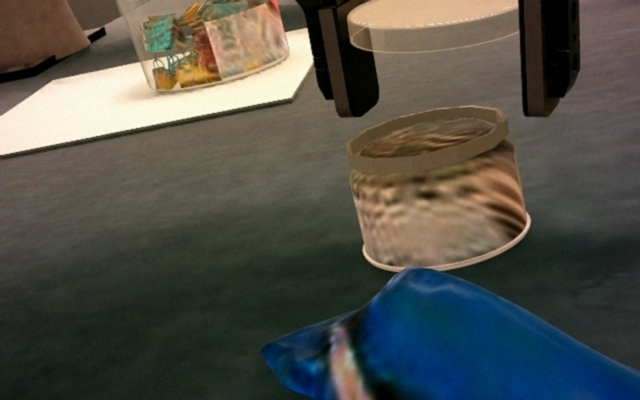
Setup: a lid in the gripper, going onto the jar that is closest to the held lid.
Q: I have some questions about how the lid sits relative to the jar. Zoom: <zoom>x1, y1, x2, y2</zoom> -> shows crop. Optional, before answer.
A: <zoom>300, 0, 640, 340</zoom>
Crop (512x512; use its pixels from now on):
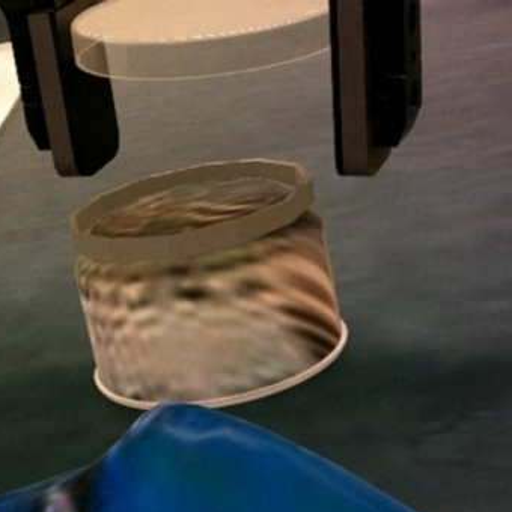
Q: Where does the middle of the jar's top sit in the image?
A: [187, 198]
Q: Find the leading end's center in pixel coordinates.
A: [213, 41]
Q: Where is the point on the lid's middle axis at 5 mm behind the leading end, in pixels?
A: [210, 18]
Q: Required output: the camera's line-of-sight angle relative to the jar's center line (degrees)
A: 75
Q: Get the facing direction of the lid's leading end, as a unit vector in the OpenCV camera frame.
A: [0.14, 0.92, 0.35]
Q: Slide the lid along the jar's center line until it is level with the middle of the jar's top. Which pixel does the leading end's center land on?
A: [238, 174]
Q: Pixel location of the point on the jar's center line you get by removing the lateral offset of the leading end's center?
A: [159, 63]
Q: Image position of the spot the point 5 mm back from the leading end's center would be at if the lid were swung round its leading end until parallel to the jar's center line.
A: [208, 18]
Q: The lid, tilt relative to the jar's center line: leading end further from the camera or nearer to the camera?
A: Further
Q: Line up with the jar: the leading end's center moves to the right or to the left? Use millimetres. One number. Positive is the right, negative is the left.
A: -11.7
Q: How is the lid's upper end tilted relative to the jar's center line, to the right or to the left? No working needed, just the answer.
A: Right
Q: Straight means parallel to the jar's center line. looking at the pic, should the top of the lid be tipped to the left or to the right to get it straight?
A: left
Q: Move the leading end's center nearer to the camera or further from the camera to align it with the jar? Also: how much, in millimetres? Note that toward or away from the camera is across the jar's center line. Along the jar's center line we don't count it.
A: 10.6 mm nearer
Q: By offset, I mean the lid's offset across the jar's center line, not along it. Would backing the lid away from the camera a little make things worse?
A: Yes
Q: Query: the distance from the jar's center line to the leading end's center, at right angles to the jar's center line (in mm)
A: 15.8
